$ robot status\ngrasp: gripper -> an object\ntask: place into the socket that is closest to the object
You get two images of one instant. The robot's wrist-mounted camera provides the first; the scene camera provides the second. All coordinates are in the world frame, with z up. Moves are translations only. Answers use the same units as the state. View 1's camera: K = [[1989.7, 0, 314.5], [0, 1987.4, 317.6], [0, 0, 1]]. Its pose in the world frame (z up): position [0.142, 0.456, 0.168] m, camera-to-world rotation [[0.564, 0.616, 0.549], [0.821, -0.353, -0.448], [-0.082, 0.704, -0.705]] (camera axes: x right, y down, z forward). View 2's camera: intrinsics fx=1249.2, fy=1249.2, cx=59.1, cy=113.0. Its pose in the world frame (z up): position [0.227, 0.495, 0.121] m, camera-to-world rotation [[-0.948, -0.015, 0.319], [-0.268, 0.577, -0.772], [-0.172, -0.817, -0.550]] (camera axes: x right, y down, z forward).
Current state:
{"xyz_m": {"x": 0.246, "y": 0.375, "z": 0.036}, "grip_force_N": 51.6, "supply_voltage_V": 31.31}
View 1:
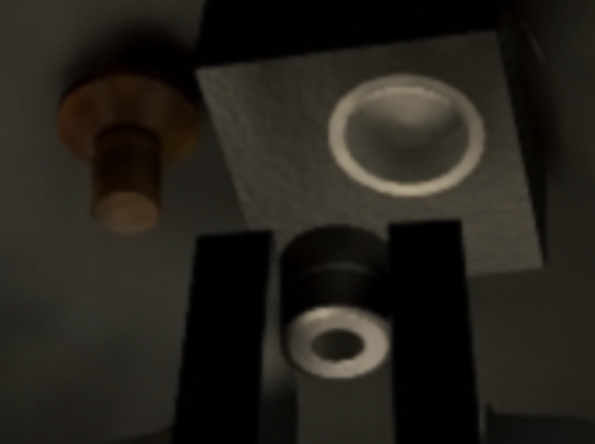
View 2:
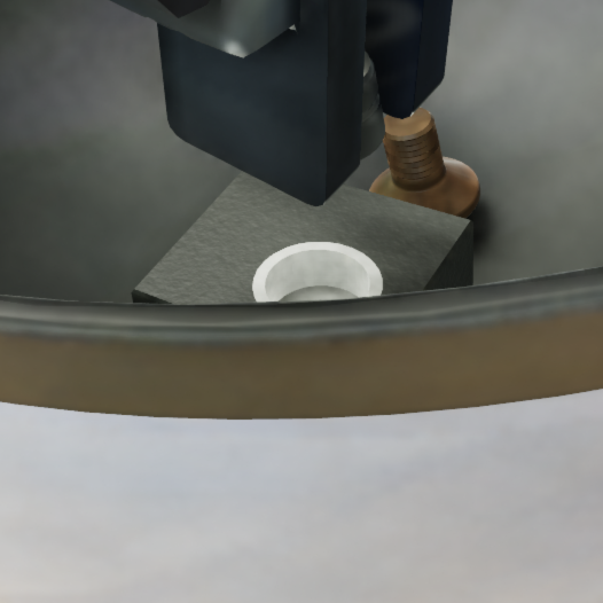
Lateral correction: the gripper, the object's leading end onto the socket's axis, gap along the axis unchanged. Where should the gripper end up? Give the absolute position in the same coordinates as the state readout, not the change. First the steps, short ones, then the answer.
Now at {"x": 0.246, "y": 0.375, "z": 0.036}
Move by {"x": 0.003, "y": 0.005, "z": 0.000}
x: 0.246 + 0.003 = 0.249
y: 0.375 + 0.005 = 0.380
z: 0.036 + 0.000 = 0.036
Answer: {"x": 0.249, "y": 0.380, "z": 0.036}
